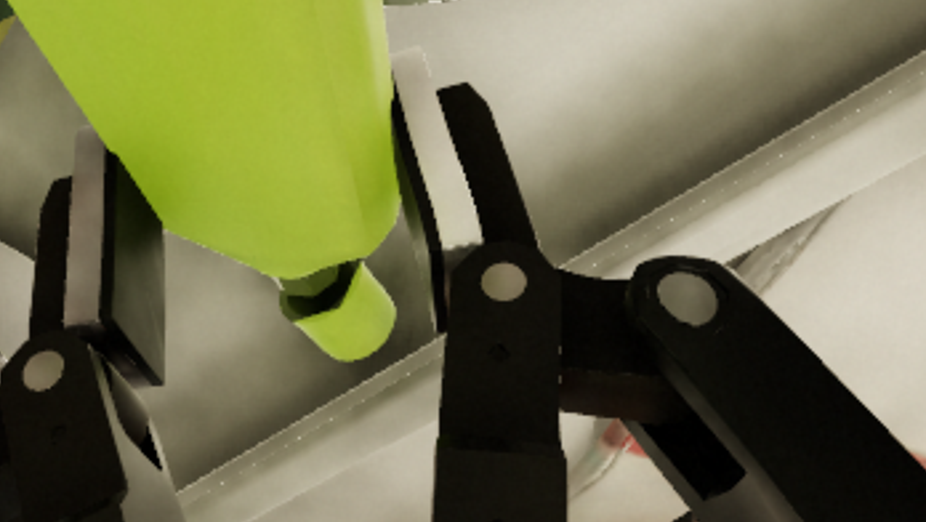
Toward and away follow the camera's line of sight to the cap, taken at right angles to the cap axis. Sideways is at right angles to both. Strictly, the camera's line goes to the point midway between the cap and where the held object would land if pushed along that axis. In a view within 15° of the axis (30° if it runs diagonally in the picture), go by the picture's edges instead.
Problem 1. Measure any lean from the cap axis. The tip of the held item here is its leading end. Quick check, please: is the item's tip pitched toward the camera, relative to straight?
No
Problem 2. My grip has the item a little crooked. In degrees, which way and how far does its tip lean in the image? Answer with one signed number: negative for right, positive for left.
10°
